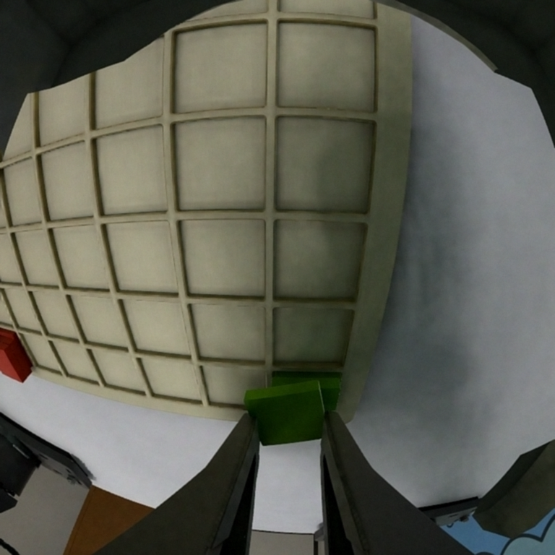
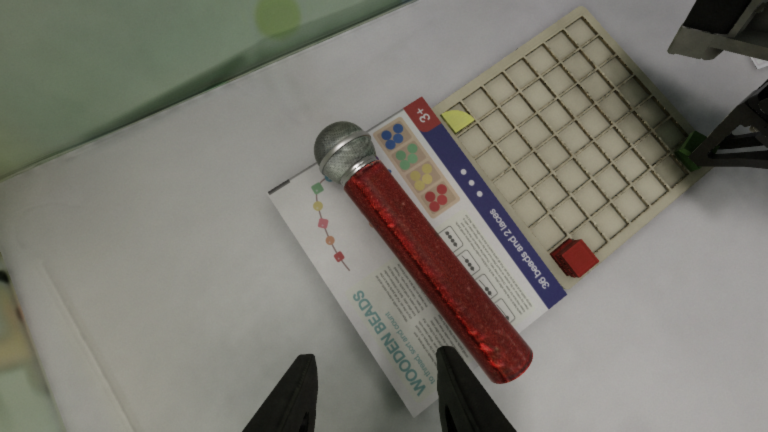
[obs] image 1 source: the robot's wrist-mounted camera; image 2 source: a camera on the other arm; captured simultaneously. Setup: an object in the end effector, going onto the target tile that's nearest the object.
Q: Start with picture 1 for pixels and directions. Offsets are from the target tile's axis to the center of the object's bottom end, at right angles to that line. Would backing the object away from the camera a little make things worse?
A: No
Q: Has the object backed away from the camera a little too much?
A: No
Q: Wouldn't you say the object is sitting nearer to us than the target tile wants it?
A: Yes
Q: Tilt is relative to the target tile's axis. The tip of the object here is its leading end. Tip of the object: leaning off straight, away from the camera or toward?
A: Away
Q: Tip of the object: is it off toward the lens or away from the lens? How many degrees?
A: Away from the lens, 9°
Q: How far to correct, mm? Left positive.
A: -5.6 mm
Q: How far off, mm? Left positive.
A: 5.6 mm
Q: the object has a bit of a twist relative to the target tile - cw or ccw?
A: ccw
